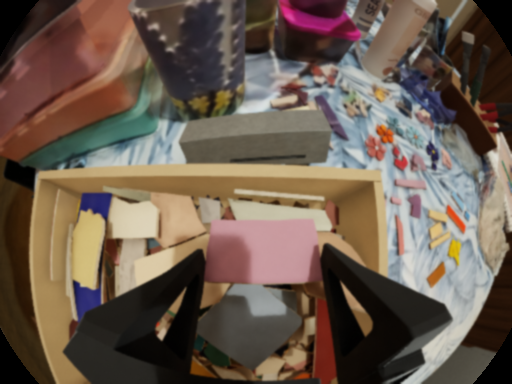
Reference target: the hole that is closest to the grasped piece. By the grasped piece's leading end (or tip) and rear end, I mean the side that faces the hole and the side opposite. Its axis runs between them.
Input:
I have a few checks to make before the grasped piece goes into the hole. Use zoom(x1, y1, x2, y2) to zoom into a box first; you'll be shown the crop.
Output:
zoom(190, 120, 390, 320)
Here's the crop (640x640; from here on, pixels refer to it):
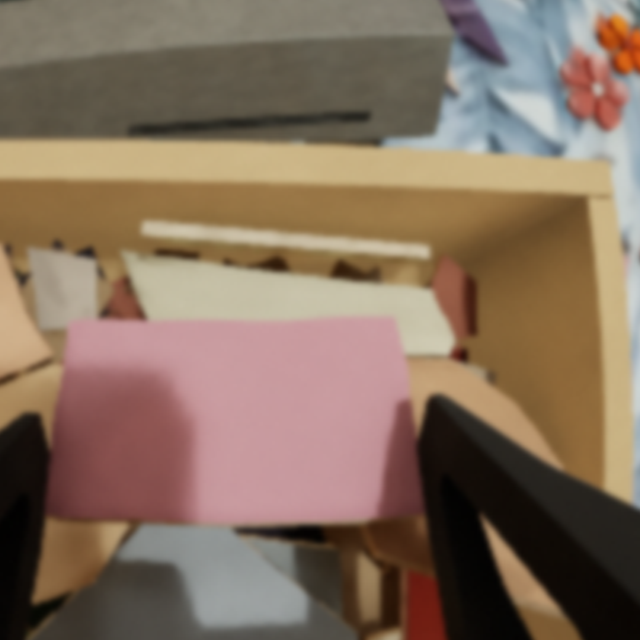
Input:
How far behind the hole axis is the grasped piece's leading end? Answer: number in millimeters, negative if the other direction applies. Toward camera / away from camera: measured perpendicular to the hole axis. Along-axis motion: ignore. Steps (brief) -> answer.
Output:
Leading end at (231, 321), hole at (247, 123)
Gap along the axis ≈ 69.2 mm
Pushed straight in, it lands at (229, 103)
Its miss has a component of 20.0 px toward the viewer
Scale that way ≈ 2.67 px/mm
Offset = 20.0 / 2.67 = 7.5 mm
Answer: -7.5
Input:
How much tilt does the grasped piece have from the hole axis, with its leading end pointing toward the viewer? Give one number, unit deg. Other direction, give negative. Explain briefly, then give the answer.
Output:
Leading end at (231, 321)
30 mm back along its center line: (232, 461)
If it were straight, that would be at (232, 460)
The difference has a component of 0.9 px away from the viewer
At about 1.63 px/mm, that's 0.9 / 1.63 = 0.6 mm
Its rear end leans asin(0.6 / 30) = 1° that way, so its leading end points toward the viewer
Answer: 1
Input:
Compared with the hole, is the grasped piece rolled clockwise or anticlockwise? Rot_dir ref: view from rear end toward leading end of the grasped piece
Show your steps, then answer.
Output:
Across its leading end, its midline runs from (71, 322) to (393, 317)
Matched to the hole, that would run from (73, 327) to (394, 312)
So it's rolled about 4° clockwise
Answer: Clockwise
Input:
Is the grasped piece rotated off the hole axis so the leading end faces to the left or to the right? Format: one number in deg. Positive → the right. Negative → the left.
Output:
0
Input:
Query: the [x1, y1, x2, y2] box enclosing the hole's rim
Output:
[125, 111, 370, 136]
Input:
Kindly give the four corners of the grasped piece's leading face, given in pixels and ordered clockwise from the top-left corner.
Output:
(69, 318), (394, 313), (391, 321), (73, 326)
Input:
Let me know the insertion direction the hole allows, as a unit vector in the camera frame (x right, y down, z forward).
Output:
[0.01, -0.78, 0.62]
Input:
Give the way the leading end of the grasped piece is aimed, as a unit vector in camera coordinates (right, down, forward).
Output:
[0.01, -0.79, 0.61]
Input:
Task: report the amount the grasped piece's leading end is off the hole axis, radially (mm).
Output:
8.9 mm
